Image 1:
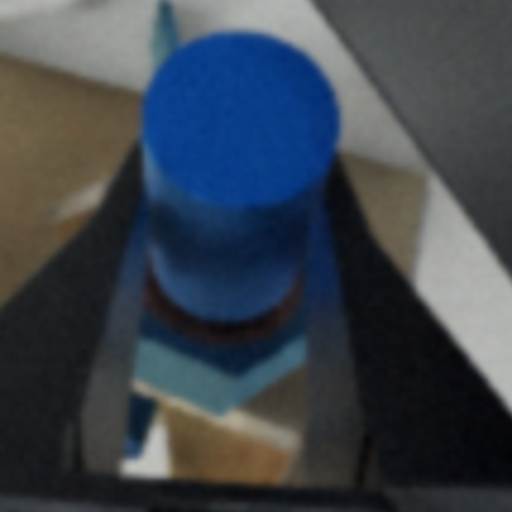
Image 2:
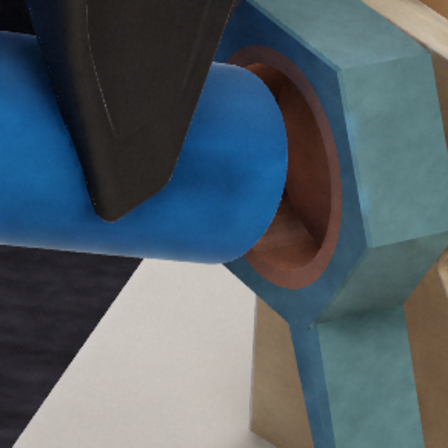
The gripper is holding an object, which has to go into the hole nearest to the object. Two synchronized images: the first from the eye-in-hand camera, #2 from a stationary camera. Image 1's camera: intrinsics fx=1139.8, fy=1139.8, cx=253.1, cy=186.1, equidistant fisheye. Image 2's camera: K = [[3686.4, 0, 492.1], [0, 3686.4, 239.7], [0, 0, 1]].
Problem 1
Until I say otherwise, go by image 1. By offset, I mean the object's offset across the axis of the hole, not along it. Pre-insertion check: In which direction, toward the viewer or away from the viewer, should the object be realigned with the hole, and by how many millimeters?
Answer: Away from the viewer, 1.8 mm

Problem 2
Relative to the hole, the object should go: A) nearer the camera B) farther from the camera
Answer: B

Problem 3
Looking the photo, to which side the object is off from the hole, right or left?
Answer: Right

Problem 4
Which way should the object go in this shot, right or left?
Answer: It should go left.

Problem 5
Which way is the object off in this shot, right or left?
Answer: It's off to the right.

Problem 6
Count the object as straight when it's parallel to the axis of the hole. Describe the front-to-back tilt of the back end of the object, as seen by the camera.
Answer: Leaning toward the camera

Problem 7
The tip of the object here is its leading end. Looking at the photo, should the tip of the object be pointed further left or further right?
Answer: It should be pointed further left.
